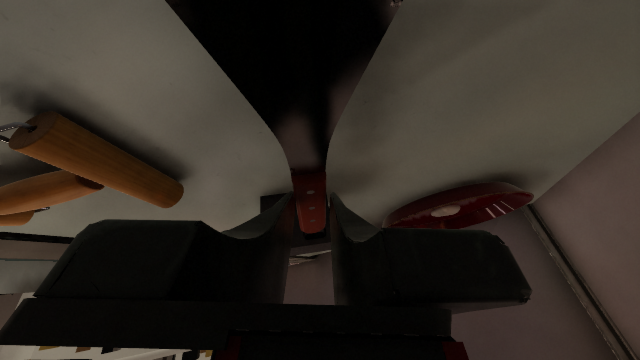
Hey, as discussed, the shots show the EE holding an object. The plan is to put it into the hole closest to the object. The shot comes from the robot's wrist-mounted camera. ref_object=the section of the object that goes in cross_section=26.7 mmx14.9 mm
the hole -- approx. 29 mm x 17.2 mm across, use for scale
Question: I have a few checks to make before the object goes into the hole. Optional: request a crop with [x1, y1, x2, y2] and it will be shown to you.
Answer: [270, 170, 370, 270]
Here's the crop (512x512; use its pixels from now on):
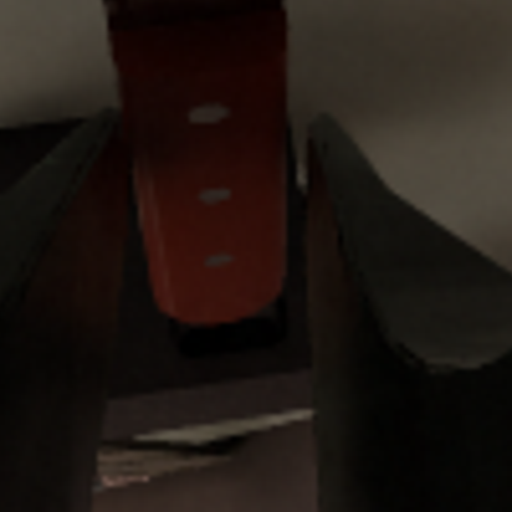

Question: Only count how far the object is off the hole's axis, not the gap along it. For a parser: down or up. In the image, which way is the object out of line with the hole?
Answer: down

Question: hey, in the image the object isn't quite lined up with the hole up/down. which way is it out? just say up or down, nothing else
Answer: down

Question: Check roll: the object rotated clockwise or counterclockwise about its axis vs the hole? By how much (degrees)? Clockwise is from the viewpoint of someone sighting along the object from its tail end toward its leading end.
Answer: Counterclockwise, 1°
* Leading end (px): (218, 288)
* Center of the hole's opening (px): (228, 317)
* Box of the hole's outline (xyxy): [168, 279, 288, 357]
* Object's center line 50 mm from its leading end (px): (211, 204)
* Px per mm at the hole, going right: 4.0
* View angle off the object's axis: 17°
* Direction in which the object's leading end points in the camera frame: [-0.01, 0.49, 0.87]

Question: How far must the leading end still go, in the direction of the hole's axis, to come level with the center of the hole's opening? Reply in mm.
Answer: Hard to tell from nearly end-on: probably 34 to 61 mm. A look from the side would settle it.
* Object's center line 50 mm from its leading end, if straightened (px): (209, 208)
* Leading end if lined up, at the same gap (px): (224, 274)
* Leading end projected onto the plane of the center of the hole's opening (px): (222, 330)
